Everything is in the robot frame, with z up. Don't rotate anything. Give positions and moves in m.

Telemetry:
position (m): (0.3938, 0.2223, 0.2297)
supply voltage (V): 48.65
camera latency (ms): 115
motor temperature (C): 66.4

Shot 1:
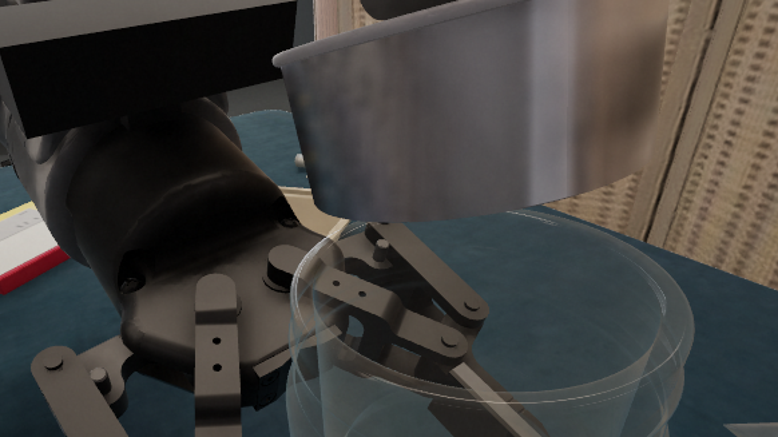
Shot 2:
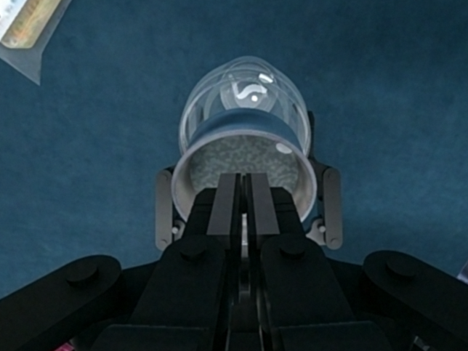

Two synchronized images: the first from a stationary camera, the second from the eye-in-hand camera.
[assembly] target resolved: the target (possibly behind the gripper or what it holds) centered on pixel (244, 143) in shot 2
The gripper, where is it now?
(0.3938, 0.2223, 0.2297)
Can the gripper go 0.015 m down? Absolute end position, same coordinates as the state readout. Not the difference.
(0.3938, 0.2223, 0.2147)
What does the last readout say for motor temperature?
66.4 C
